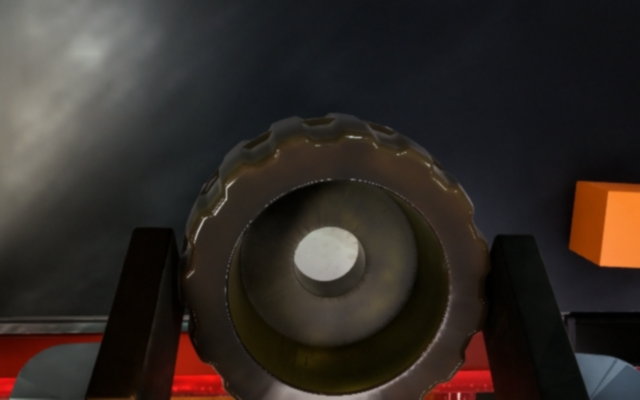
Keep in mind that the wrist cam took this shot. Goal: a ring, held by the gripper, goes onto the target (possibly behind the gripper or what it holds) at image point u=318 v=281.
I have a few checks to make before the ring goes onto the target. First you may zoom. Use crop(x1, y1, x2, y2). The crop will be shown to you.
crop(180, 0, 560, 380)
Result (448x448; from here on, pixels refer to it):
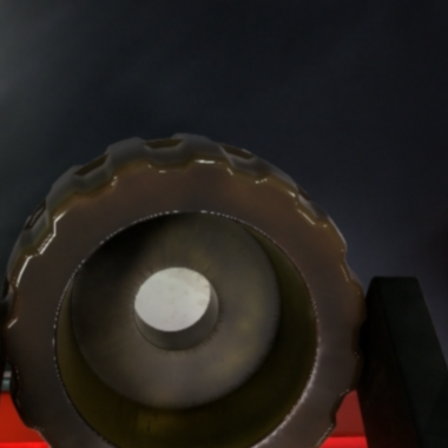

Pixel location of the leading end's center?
[170, 292]

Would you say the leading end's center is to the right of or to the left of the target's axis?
right

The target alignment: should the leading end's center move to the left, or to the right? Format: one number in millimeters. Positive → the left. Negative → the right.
+3.4

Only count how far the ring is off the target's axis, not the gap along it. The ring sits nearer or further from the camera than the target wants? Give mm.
Nearer, 9.8 mm.

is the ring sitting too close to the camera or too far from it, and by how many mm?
too close to the camera, 9.8 mm

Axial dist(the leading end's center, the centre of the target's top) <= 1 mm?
no

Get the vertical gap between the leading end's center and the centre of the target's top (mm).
7.9

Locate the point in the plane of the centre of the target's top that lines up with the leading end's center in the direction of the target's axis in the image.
[167, 282]

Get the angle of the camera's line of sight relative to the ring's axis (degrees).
15

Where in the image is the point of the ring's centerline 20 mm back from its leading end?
[180, 321]

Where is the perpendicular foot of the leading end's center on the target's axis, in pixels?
[166, 343]

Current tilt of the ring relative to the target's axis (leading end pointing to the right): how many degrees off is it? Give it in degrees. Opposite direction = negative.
0

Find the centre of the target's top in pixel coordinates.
[163, 331]

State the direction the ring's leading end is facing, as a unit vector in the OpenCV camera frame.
[-0.07, -0.17, 0.98]
